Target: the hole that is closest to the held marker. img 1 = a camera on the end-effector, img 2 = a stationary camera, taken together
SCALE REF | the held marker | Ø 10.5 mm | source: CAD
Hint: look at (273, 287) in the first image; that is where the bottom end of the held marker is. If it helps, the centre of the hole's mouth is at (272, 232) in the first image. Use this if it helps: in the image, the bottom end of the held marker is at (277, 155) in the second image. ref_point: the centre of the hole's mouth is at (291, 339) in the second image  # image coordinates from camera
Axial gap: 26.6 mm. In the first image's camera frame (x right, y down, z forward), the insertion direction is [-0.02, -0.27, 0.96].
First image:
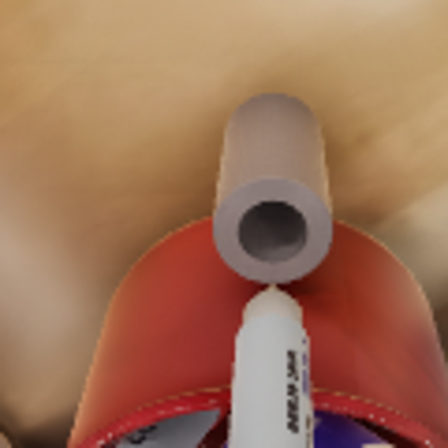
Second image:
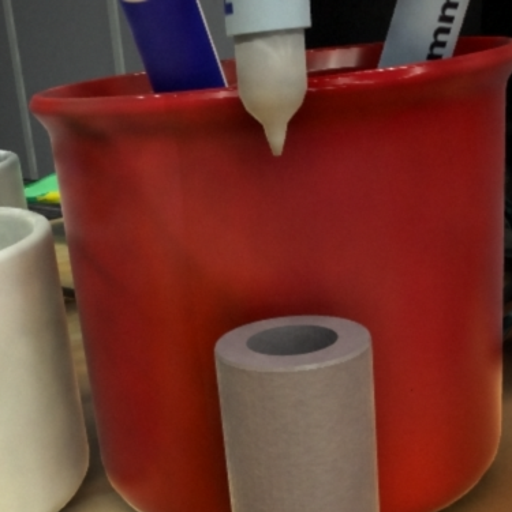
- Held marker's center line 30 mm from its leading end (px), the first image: (271, 410)
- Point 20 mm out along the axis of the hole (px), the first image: (272, 287)
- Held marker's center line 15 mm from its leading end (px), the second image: (268, 31)
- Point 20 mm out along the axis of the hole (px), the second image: (280, 200)
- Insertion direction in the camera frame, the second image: [0.11, 0.92, 0.37]
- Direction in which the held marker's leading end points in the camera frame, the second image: [0.11, 0.94, 0.33]
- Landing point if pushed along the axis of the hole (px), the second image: (292, 349)
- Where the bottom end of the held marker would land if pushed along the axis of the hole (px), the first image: (273, 212)

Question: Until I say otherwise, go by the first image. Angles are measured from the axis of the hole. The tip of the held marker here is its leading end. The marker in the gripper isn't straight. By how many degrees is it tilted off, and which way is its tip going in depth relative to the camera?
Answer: 2°, tip toward the camera

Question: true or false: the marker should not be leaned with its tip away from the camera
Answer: false

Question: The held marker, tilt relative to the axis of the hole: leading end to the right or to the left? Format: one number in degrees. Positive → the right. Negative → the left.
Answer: 0

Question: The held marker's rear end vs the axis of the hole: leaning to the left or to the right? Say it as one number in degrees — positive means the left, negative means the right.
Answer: 0

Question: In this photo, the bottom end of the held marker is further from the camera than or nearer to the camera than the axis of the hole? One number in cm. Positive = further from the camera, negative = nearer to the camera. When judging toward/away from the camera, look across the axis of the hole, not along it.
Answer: -0.41

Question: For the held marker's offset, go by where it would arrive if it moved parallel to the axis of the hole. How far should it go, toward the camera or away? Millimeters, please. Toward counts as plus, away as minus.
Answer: -4.1 mm
